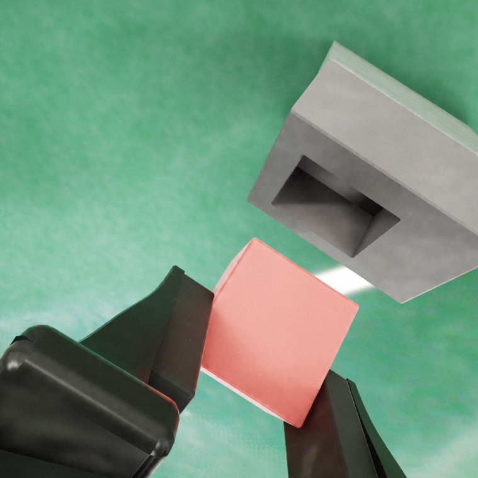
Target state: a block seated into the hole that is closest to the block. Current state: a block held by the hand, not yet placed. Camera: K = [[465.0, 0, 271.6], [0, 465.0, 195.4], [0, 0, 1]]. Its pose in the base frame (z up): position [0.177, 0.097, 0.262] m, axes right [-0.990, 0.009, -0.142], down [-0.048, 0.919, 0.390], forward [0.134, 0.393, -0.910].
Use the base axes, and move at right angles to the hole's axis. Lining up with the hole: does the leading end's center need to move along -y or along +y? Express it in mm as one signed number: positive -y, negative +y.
0.4

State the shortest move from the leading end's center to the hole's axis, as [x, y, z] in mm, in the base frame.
[0.2, -0.4, 0.1]

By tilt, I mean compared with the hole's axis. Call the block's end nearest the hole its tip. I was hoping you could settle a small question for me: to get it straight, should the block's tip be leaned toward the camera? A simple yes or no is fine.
No

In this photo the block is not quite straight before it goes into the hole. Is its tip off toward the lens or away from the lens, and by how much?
Toward the lens, 8°

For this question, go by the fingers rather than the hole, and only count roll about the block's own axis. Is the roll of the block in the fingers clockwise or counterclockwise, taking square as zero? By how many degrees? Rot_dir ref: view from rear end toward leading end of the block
Counterclockwise, 7 deg

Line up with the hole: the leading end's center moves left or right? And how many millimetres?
Left, 0.3 mm

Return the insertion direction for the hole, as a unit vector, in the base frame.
[-0.38, -0.45, -0.81]
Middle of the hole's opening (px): (329, 210)
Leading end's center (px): (289, 279)
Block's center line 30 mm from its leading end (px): (239, 369)
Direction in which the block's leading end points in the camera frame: [0.49, -0.78, 0.39]
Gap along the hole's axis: 29.1 mm
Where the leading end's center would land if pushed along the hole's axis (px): (329, 211)
